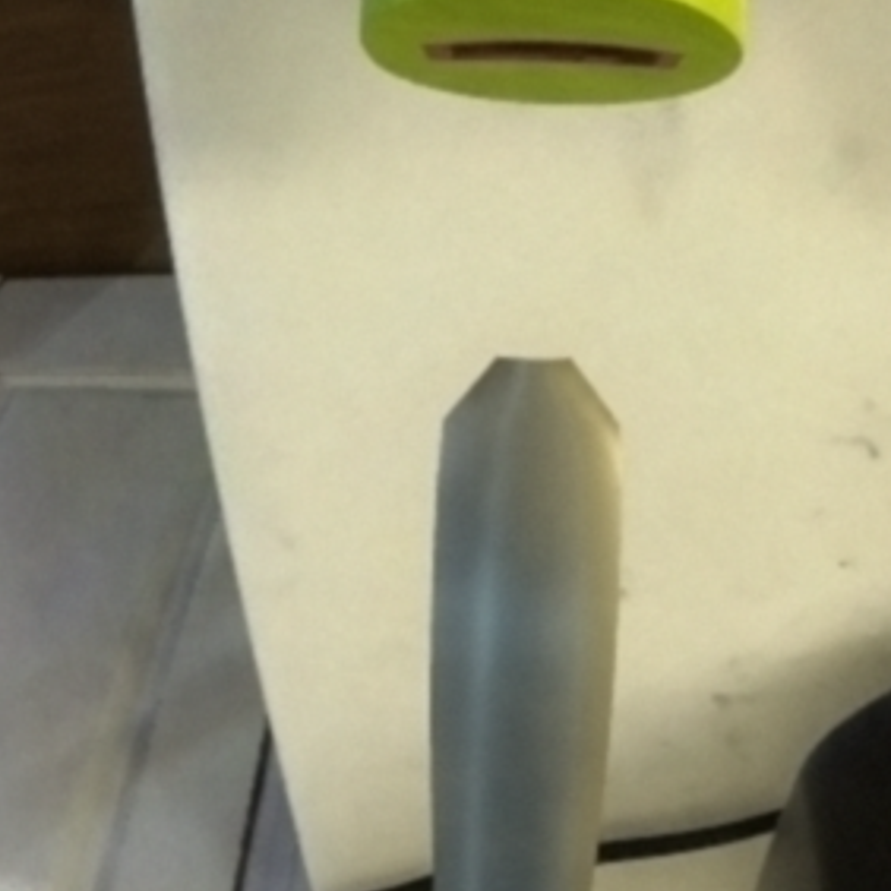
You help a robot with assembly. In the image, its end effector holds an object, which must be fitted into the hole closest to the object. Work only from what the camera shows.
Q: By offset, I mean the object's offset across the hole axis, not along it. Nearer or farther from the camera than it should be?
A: farther
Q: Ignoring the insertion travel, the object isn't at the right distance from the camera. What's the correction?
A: Bring it closer to the camera.
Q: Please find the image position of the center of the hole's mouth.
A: [552, 51]
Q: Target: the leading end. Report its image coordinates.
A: [534, 356]
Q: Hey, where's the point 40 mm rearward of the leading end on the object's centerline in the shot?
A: [518, 779]
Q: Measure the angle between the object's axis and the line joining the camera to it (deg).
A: 86°
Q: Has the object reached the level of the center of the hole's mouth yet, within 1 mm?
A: no
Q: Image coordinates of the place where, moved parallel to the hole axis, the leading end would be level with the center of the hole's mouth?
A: [542, 59]
